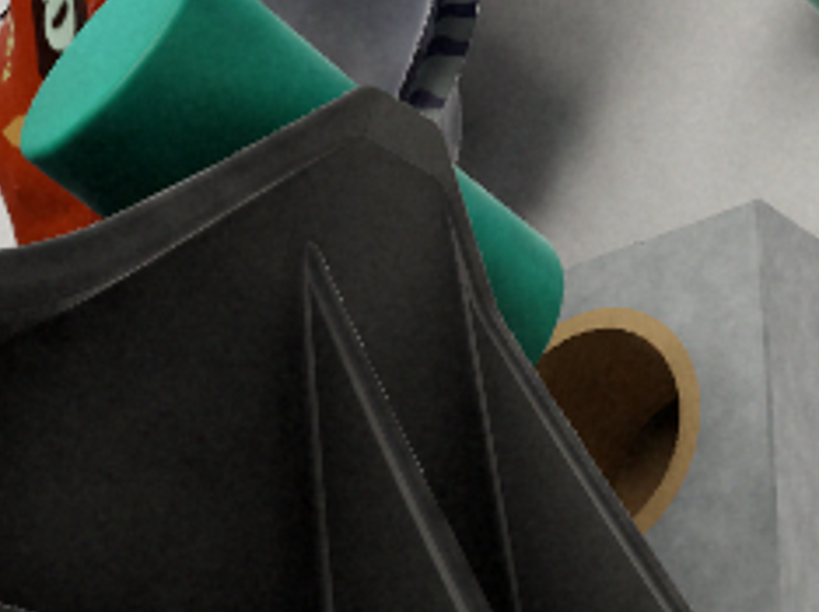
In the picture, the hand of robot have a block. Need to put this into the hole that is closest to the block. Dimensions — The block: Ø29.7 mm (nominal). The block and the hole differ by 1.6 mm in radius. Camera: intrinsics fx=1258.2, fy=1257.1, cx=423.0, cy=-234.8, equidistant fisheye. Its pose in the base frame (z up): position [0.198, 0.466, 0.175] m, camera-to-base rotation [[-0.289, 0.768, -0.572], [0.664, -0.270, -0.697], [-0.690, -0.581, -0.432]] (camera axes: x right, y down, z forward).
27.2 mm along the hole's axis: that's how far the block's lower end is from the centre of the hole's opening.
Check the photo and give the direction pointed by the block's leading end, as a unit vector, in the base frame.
[0.17, 0.08, -0.98]
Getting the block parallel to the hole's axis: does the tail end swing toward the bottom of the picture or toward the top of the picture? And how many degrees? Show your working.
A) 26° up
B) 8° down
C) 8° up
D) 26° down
Leading end at x=475, y=333
50 mm back along its center line: x=169, y=102
If it were straight, that would be at x=153, y=166
The difference has a component of 66.1 px toward the top of the picture
At about 9.18 px/mm, that's 66.1 / 9.18 = 7.2 mm
Its tail end leans asin(7.2 / 50) = 8° that way, so its leading end points toward the bottom of the picture
Answer: B
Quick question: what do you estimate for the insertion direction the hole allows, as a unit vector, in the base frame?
[0.00, 0.00, -1.00]
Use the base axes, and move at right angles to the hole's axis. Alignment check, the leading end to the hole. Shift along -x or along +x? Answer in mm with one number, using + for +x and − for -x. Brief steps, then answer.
Move toward the bottom of the picture ≈ 7.1 mm, along [0.97, -0.23, 0.00]
Move to the far side ≈ 0.9 mm, along [-0.23, -0.97, 0.00]
x: 7.1 × 0.97 + 0.9 × -0.23 = 6.7 mm
Answer: 6.7
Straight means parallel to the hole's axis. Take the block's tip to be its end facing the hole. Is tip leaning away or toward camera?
toward
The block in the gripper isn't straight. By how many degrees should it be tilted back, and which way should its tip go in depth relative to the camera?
7°, tip away from the camera
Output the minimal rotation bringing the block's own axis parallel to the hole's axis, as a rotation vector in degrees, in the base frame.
[-5, 10, 0]
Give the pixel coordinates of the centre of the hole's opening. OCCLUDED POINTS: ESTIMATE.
x=581, y=436
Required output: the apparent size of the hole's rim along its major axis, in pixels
232 px
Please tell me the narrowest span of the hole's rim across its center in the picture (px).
174 px
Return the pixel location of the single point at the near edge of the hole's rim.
x=667, y=473
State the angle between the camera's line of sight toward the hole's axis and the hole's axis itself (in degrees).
42°
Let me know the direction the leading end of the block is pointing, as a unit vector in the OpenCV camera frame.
[0.68, 0.68, 0.27]
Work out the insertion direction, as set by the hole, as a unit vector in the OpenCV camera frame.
[0.69, 0.58, 0.43]
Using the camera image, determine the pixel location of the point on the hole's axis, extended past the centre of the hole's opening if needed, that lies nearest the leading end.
x=446, y=380
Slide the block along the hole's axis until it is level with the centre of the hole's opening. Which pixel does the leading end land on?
x=606, y=392
